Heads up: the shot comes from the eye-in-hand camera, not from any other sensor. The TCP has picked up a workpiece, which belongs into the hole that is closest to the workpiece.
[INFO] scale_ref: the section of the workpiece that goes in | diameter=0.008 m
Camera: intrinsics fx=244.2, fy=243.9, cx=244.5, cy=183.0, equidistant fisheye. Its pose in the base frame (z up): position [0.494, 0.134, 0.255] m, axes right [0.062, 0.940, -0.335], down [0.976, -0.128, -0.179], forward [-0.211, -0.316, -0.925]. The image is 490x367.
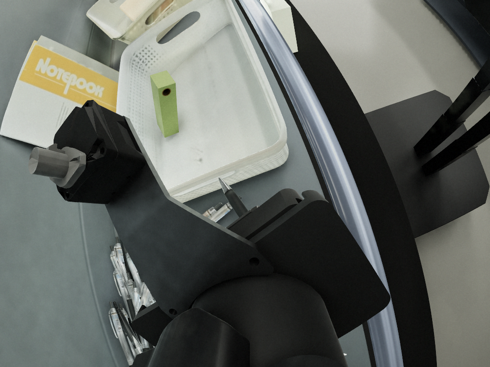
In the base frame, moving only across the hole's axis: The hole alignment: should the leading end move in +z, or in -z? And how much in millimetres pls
-z, 2.5 mm
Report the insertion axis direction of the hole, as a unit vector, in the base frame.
[-0.85, -0.52, 0.00]
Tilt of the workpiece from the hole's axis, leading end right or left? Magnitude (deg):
0°
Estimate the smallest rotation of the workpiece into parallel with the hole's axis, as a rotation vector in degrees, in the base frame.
[0, -1, 0]
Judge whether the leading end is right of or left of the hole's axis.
left
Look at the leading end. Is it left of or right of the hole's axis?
left
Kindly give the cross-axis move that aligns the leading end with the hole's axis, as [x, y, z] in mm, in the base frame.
[-1.2, 2.0, -2.5]
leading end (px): (219, 177)
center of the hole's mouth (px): (166, 92)
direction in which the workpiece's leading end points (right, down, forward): [-0.55, -0.77, 0.33]
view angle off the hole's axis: 42°
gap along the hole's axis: 124.2 mm
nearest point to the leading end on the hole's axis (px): (222, 176)
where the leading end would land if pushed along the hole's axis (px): (163, 92)
